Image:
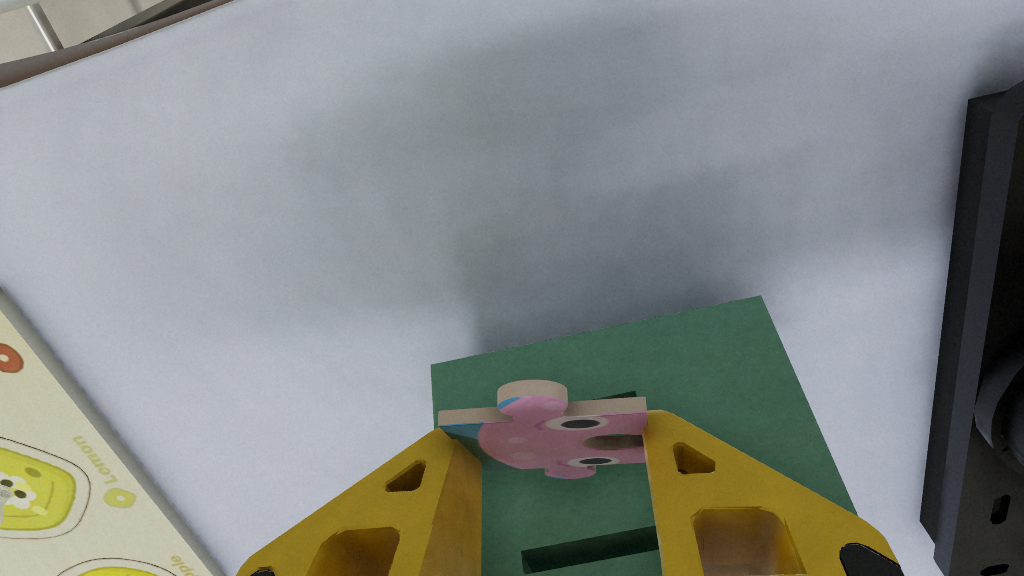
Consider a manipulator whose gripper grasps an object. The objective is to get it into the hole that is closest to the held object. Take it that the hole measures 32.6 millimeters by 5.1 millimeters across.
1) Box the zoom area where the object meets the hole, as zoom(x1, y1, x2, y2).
zoom(350, 106, 820, 576)
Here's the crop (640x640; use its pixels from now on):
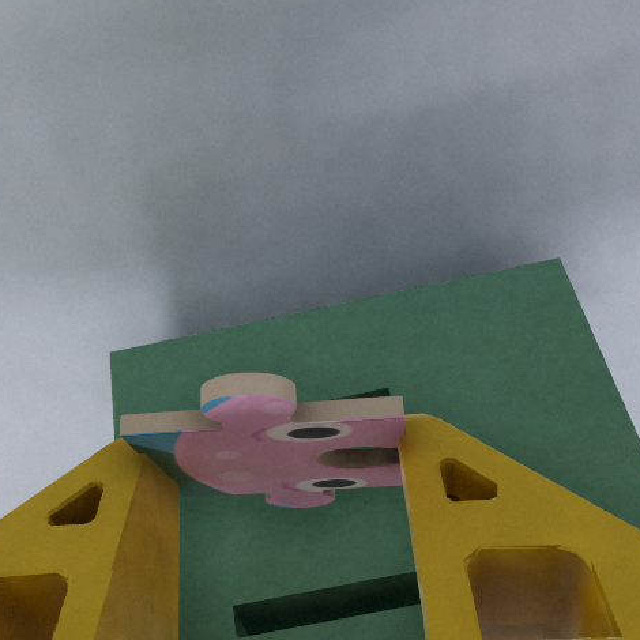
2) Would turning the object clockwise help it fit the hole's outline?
No.
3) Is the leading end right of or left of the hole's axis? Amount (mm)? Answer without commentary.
0.4 mm left
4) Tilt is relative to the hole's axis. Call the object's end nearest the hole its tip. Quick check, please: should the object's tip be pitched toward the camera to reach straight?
Yes
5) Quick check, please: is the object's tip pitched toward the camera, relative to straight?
No
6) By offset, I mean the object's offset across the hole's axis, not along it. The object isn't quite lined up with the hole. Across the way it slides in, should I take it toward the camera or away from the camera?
toward
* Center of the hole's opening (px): (336, 602)
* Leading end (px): (303, 499)
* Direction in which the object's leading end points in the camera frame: [0.19, 0.44, 0.88]
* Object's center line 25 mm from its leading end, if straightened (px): (277, 413)
